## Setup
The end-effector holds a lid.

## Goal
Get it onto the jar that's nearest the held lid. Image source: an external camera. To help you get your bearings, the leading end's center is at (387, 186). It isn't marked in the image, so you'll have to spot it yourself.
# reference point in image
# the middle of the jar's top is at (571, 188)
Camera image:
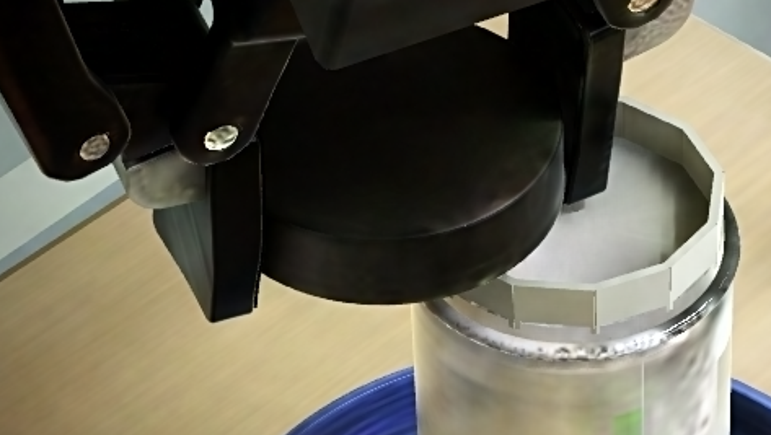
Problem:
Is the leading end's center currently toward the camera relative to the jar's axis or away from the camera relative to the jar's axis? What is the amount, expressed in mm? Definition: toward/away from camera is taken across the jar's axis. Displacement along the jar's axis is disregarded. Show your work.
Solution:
Leading end at (387, 186), jar at (571, 188)
Gap along the axis ≈ 2.9 mm
Pushed straight on, it lands at (388, 201)
Its miss has a component of 7.3 px toward the camera
Scale that way ≈ 4.57 px/mm
Offset = 7.3 / 4.57 = 1.6 mm
Answer: toward, 1.6 mm
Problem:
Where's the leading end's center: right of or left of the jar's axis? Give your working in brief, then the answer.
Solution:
Leading end at (387, 186), jar at (571, 188)
Gap along the axis ≈ 2.9 mm
Pushed straight on, it lands at (388, 201)
Its miss has a component of 183.6 px left
Scale that way ≈ 7.03 px/mm
Offset = 183.6 / 7.03 = 26.1 mm
Answer: left
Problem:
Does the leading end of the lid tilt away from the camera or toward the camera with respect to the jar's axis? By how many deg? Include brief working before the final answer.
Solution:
If it were straight, the lid would be seen about 50° from end-on
It's seen about 49° from end-on
Its top leans 50 - 49 = 1° toward the camera, so its leading end points away from the camera
Answer: away, 1°
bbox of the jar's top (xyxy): [417, 92, 722, 289]
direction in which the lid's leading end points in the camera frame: [0.02, 0.74, 0.67]
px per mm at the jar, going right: 7.0
